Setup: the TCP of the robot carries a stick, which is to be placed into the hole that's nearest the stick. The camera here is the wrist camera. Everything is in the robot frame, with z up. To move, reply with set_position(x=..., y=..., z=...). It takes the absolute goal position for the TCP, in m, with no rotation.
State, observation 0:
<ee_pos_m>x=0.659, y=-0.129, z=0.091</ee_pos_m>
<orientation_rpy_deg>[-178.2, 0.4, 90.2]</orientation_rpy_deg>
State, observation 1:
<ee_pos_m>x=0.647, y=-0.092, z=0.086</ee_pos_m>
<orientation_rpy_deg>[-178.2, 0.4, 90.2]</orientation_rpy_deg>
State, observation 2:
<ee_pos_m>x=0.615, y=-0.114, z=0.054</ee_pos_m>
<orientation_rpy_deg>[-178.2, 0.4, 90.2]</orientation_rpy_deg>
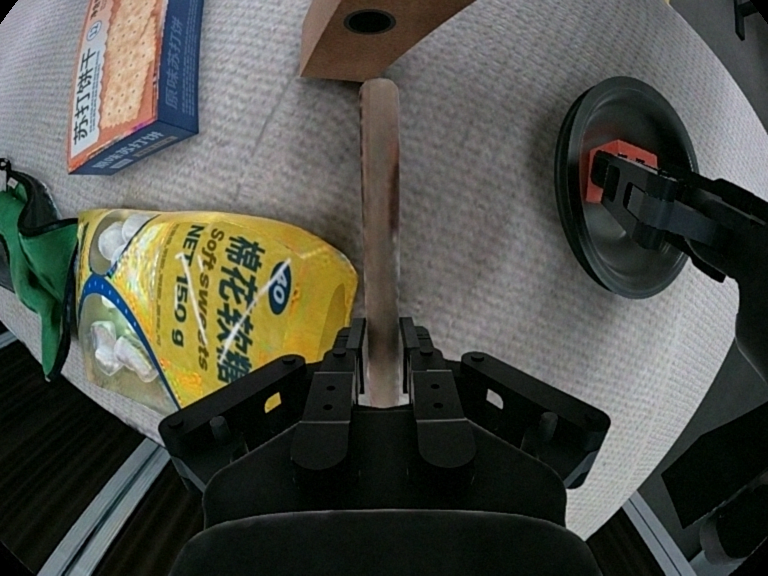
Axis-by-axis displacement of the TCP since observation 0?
x=-0.044, y=0.015, z=-0.037
